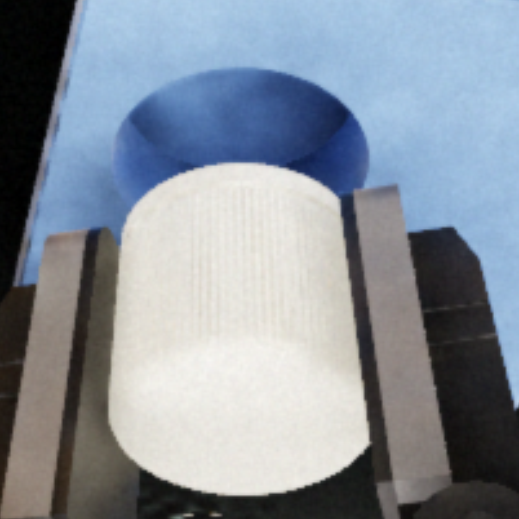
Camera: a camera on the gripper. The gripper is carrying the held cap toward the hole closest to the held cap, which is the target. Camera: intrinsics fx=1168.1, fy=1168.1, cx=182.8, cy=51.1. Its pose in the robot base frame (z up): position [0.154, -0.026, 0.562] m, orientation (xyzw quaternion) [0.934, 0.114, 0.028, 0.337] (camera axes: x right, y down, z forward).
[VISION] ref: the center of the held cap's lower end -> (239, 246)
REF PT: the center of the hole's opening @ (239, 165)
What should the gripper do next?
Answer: Shift the held cap 5.8 mm toward the camera. Then slide it straight in.
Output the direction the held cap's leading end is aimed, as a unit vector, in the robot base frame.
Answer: [0.00, 0.00, -1.00]
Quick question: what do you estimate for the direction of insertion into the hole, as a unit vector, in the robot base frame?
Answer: [0.00, 0.00, -1.00]
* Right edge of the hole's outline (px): (369, 164)
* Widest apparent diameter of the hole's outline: 258 px
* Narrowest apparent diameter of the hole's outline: 183 px
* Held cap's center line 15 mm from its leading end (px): (241, 347)
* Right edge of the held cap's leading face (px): (358, 245)
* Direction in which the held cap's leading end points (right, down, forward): [0.02, -0.63, 0.77]
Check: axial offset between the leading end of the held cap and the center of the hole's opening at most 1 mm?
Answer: No
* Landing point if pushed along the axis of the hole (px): (238, 198)
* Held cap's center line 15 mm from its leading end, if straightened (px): (241, 347)
